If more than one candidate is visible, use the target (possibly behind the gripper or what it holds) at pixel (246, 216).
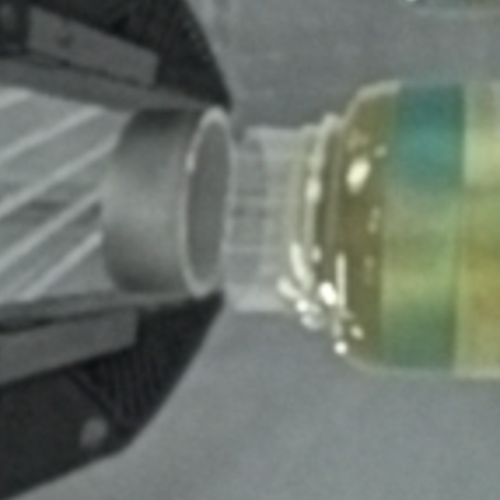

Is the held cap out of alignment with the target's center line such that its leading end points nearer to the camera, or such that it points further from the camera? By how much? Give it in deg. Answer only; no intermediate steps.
1 degree further
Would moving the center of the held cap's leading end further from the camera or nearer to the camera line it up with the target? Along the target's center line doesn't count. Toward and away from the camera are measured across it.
Nearer
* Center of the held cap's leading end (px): [211, 200]
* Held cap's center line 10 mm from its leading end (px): [163, 199]
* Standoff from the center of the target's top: 12.7 mm
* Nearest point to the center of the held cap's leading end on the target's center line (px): [178, 214]
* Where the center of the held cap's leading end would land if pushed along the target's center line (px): [271, 202]
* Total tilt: 1 degree
